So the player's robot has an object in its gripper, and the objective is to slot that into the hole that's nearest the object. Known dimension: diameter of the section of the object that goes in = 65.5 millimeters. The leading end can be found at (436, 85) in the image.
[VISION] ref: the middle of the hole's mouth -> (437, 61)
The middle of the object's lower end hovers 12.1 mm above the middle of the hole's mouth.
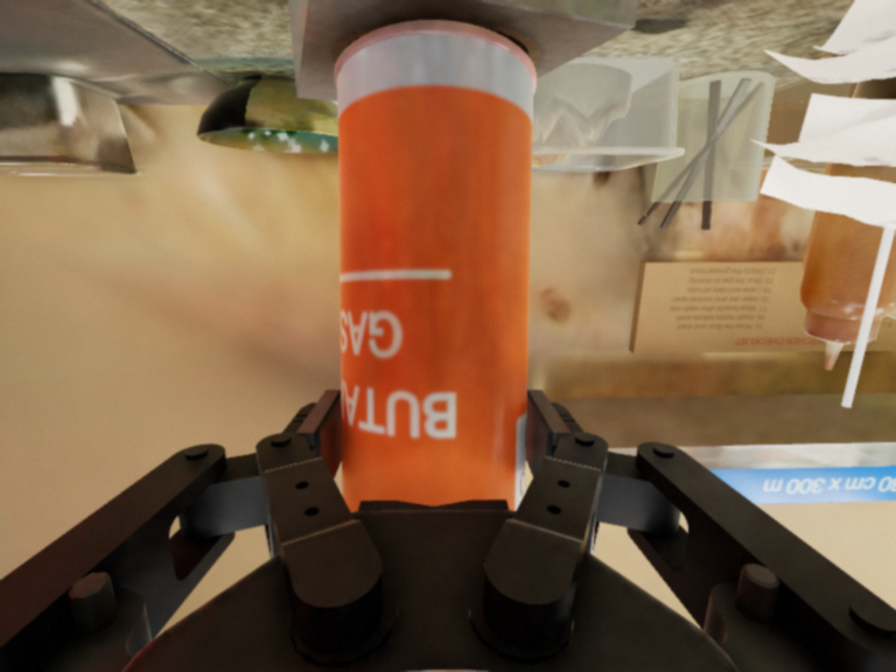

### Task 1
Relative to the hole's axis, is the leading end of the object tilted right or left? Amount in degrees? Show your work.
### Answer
Leading end at (436, 85)
50 mm back along its center line: (435, 237)
If it were straight, that would be at (437, 238)
The difference has a component of 1.7 px left
At about 2.82 px/mm, that's 1.7 / 2.82 = 0.6 mm
Its rear end leans asin(0.6 / 50) = 1° that way, so its leading end points right
Answer: 1 degree right
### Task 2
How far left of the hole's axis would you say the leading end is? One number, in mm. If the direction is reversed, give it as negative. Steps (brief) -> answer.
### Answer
Leading end at (436, 85), hole at (437, 61)
Gap along the axis ≈ 12.1 mm
Pushed straight in, it lands at (435, 42)
Its miss has a component of 1.2 px left
Scale that way ≈ 2.89 px/mm
Offset = 1.2 / 2.89 = 0.4 mm
Answer: 0.4
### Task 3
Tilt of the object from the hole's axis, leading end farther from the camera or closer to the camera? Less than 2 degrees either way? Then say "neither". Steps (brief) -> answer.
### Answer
If it were straight, the object would be seen about 76° from end-on
It's seen about 63° from end-on
Its rear end leans 76 - 63 = 13° closer to the camera, so its leading end points farther from the camera
Answer: Farther
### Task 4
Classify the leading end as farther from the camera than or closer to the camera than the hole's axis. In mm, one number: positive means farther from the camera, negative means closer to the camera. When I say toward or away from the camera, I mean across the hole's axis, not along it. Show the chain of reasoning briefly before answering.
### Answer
Leading end at (436, 85), hole at (437, 61)
Gap along the axis ≈ 12.1 mm
Pushed straight in, it lands at (435, 42)
Its miss has a component of 18.8 px closer to the camera
Scale that way ≈ 1.05 px/mm
Offset = 18.8 / 1.05 = 17.9 mm
Answer: -17.9
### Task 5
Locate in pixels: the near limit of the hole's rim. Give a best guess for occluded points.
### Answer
(437, 22)
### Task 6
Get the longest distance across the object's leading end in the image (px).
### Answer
201
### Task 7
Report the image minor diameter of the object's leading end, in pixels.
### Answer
109
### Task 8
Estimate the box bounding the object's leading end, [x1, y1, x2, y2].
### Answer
[334, 17, 536, 126]
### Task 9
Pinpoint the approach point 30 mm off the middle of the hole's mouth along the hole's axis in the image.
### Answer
(437, 150)
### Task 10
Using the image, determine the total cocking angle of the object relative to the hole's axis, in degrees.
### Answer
13
